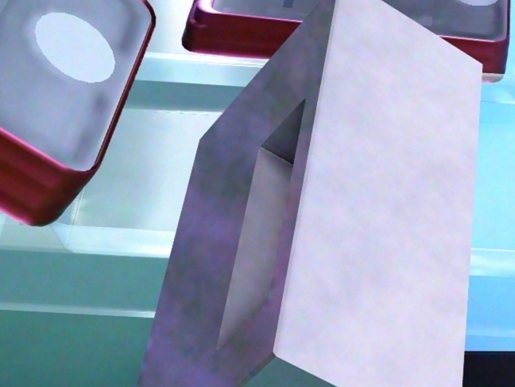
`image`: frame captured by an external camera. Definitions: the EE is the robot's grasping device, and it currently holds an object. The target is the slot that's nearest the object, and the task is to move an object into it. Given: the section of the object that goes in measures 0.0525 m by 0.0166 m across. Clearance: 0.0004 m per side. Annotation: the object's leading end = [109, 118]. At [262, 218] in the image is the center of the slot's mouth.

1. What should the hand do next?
Swing the object's back end 3° down in the image, pivoting on its leading end. Twist it 2° clockwise, as seen from its back end. Move the object 3 mm down in the image and 6 mm towards the camera. Then guide it straight in.
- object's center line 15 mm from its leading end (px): [36, 73]
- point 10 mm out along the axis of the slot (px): [216, 193]
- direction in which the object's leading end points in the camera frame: [0.79, 0.50, 0.36]

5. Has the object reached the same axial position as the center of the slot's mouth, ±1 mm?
no
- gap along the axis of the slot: 32 mm
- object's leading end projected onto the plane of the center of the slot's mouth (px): [261, 201]
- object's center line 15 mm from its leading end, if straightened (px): [34, 77]
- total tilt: 4°
